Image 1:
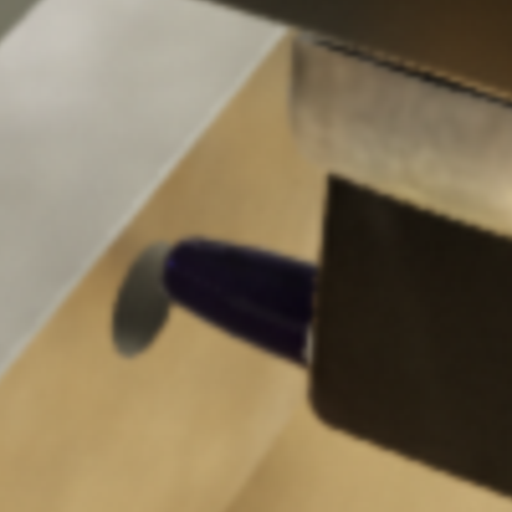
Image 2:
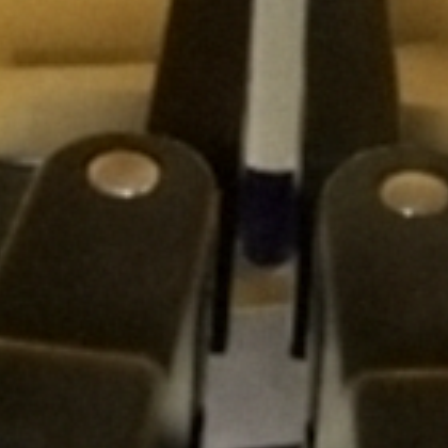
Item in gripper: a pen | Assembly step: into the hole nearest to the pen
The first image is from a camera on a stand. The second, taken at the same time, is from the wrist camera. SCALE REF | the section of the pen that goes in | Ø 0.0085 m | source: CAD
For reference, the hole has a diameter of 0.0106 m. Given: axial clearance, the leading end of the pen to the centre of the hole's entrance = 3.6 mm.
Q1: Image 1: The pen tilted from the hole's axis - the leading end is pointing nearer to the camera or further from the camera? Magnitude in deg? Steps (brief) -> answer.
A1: If it were straight, the pen would be seen about 64° from end-on
It's seen about 64° from end-on
Its tail end leans 64 - 64 = 0°
So: 0 degrees
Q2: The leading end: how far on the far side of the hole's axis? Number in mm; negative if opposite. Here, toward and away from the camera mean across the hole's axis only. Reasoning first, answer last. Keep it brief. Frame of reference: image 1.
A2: Image 1: leading end at (170, 264), hole at (145, 300)
Image 2: leading end at (266, 260), hole at (250, 249)
Let g be the gap along the axis, d the offset away from image 1's camera, and s the offset downward in image 1
s ≈ -3.5 mm
In image 1 it looks 0.9 mm out along the axis: 0.89 g + 0.45 d + 0.01 s = 0.9
In image 2 it looks 1.8 mm across the axis (right is positive): -0.77 d + 0.63 s = 1.8
Solving: g = 3.7 mm, d = -5.2 mm
So: -5.2
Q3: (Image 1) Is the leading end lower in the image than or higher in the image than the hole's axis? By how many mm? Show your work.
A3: Leading end at (170, 264), hole at (145, 300)
Gap along the axis ≈ 3.6 mm
Pushed straight in, it lands at (133, 250)
Its miss has a component of 41.7 px toward the top of the picture
Scale that way ≈ 11.8 px/mm
Offset = 41.7 / 11.8 = 3.5 mm
So: Higher, 3.5 mm
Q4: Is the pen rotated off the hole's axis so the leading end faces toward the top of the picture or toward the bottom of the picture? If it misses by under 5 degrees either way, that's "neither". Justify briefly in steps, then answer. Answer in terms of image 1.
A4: Leading end at (170, 264)
10 mm back along its center line: (275, 303)
If it were straight, that would be at (275, 304)
The difference has a component of 0.7 px toward the top of the picture
At about 12.4 px/mm, that's 0.7 / 12.4 = 0.1 mm
Its tail end leans asin(0.1 / 10) = 1° that way, so its leading end points toward the bottom of the picture
So: neither
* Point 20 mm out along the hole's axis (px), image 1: (348, 378)
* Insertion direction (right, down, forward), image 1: [-0.88, -0.38, 0.29]
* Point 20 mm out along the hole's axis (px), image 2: (261, 101)
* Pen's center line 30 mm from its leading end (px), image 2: (282, 18)
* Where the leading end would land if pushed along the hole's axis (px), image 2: (264, 285)
